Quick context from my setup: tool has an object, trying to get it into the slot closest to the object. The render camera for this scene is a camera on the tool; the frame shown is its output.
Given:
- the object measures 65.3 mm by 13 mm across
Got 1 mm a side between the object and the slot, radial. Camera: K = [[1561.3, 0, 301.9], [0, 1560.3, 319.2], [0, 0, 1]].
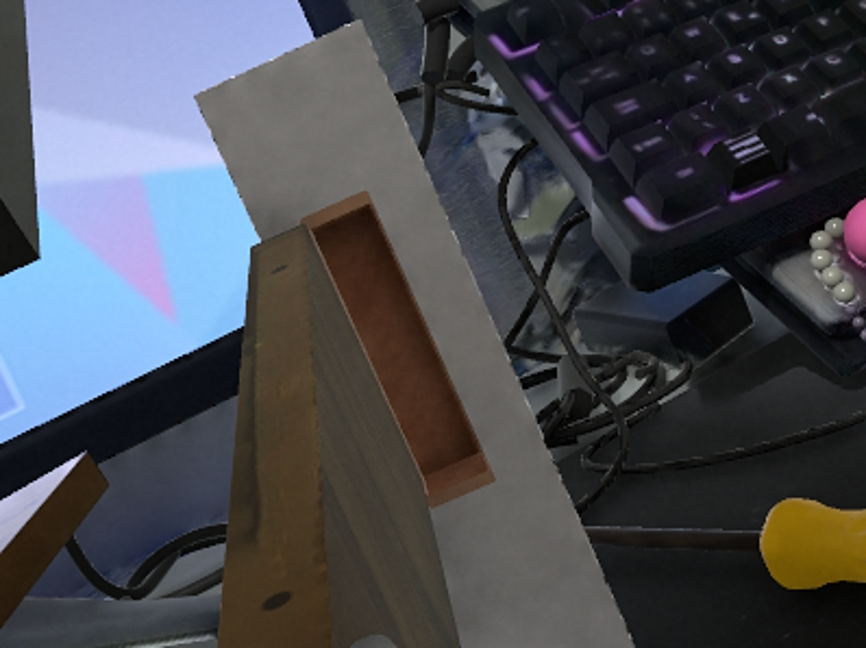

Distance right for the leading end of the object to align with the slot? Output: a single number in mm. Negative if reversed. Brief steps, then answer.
Leading end at (338, 366), slot at (399, 352)
Gap along the axis ≈ 9.8 mm
Pushed straight in, it lands at (337, 357)
Its miss has a component of 61.6 px left
Scale that way ≈ 4.43 px/mm
Offset = 61.6 / 4.43 = 13.9 mm
Answer: 13.9
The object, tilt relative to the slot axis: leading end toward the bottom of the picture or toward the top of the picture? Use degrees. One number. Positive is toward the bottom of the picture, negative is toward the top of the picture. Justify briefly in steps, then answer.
Leading end at (338, 366)
50 mm back along its center line: (347, 447)
If it were straight, that would be at (343, 422)
The difference has a component of 25.1 px toward the bottom of the picture
At about 5.14 px/mm, that's 25.1 / 5.14 = 4.9 mm
Its tail end leans asin(4.9 / 50) = 6° that way, so its leading end points toward the top of the picture
Answer: -6
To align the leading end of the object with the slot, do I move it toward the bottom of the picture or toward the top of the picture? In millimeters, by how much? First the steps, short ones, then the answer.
Leading end at (338, 366), slot at (399, 352)
Gap along the axis ≈ 9.8 mm
Pushed straight in, it lands at (337, 357)
Its miss has a component of 5.2 px toward the bottom of the picture
Scale that way ≈ 4.33 px/mm
Offset = 5.2 / 4.33 = 1.2 mm
Answer: Up, 1.2 mm
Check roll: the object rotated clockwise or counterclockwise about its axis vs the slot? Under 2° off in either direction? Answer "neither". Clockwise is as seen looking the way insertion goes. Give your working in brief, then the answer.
Across its leading end, its midline runs from (311, 378) to (365, 354)
Matched to the slot, that would run from (311, 378) to (365, 354)
So it's rolled about 0°
Answer: neither
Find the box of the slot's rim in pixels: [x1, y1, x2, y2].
[307, 203, 488, 496]
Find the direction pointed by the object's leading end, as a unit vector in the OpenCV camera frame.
[-0.01, -0.28, 0.96]
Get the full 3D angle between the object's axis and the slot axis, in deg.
6°
